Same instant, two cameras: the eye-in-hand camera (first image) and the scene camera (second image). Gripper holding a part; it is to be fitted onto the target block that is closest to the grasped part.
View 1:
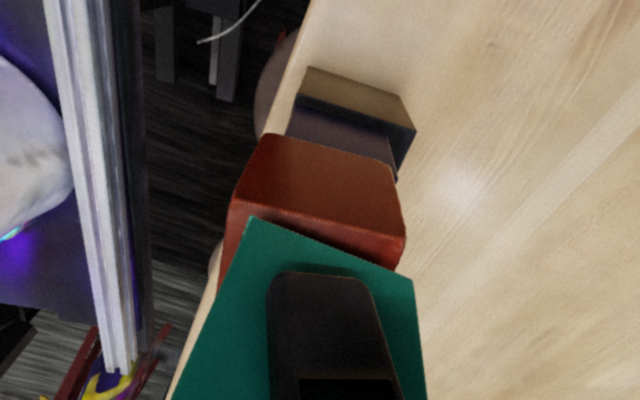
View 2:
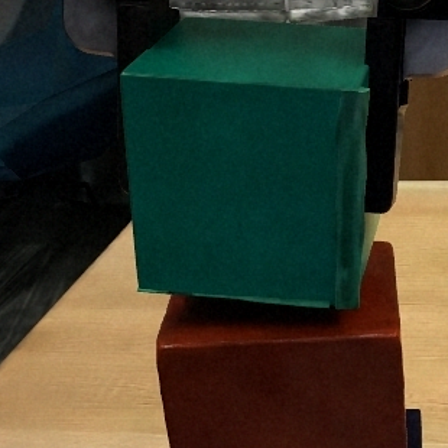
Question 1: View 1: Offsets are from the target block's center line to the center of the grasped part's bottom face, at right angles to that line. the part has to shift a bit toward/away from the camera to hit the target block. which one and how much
away, 2.5 mm

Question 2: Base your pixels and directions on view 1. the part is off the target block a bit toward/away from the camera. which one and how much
toward, 2.5 mm

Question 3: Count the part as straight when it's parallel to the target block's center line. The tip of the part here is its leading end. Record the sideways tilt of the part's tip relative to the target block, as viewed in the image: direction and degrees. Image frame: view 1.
Right, 4°

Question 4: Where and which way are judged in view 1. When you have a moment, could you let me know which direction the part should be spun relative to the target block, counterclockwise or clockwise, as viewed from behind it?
Counterclockwise

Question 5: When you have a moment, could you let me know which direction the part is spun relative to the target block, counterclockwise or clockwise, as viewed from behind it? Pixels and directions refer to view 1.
Clockwise

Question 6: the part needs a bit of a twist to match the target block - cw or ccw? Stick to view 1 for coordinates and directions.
ccw

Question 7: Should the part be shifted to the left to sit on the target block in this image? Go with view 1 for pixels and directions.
Yes

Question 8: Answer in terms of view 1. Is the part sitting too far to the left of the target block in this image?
No

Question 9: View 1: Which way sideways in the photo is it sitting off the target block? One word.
right

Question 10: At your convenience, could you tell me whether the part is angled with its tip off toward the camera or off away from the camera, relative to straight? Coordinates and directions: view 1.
Toward
